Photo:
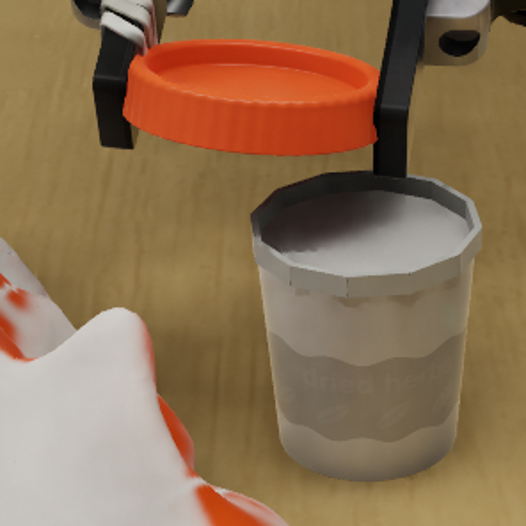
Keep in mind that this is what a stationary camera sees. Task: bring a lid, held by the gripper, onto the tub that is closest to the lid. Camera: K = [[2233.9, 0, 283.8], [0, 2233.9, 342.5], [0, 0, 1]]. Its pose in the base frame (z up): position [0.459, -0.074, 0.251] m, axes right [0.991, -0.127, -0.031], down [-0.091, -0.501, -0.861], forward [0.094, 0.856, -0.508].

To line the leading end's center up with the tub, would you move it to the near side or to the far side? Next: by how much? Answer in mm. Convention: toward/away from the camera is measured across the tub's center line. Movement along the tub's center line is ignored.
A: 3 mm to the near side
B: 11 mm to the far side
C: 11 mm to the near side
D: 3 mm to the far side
C

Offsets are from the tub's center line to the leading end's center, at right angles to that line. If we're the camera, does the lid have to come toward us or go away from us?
toward us

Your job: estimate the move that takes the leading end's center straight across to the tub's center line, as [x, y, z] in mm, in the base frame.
[19.6, -13.2, 0.0]

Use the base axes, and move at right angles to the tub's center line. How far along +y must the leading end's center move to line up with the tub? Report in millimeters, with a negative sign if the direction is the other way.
-13

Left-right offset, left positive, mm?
21 mm

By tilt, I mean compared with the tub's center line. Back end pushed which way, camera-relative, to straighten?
Toward the camera.

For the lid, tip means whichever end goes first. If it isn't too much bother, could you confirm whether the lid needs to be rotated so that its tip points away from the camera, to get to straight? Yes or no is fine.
Yes

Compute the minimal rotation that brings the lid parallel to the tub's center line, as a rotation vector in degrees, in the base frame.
[9, -8, 0]

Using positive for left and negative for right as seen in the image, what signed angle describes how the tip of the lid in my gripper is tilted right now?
6°

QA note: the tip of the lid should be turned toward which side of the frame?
Right
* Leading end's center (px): [254, 119]
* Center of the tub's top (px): [365, 220]
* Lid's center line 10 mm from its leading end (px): [257, 69]
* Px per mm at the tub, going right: 5.1
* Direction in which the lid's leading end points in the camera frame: [-0.08, 0.93, 0.35]

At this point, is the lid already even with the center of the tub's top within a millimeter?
No
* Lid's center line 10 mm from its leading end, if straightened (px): [252, 72]
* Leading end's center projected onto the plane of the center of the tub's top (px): [257, 198]
